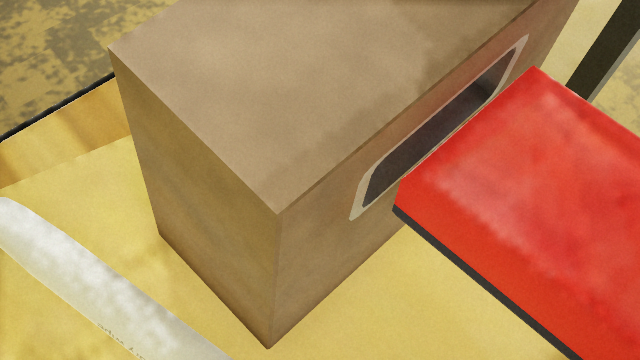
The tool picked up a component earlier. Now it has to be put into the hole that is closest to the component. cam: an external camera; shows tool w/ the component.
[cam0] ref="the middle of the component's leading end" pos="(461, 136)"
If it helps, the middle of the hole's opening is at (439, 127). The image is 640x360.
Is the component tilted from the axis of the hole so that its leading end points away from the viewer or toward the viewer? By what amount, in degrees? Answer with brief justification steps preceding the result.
If it were straight, the component would be seen about 80° from end-on
It's seen about 77° from end-on
Its rear end leans 80 - 77 = 3° toward the viewer, so its leading end points away from the viewer
So: 3° away

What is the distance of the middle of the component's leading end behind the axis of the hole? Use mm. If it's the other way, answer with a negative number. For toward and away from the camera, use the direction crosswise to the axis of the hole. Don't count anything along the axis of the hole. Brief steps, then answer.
Leading end at (461, 136), hole at (439, 127)
Gap along the axis ≈ 5.7 mm
Pushed straight in, it lands at (446, 123)
Its miss has a component of 1.9 px away from the viewer
Scale that way ≈ 0.74 px/mm
Offset = 1.9 / 0.74 = 2.6 mm
So: 2.6

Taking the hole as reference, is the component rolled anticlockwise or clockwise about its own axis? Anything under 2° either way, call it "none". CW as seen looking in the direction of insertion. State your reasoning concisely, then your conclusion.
Across its leading end, its midline runs from (396, 195) to (519, 83)
Matched to the hole, that would run from (395, 198) to (520, 79)
So it's rolled about 3° clockwise
So: clockwise

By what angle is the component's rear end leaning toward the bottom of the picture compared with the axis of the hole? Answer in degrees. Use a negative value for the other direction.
-4
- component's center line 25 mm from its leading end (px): (534, 190)
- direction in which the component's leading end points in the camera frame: [-0.72, -0.61, 0.33]
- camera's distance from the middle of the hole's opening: 21.1 cm
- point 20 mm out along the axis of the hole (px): (494, 174)
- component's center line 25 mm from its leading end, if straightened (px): (530, 195)
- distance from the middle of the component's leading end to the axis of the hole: 3.2 mm
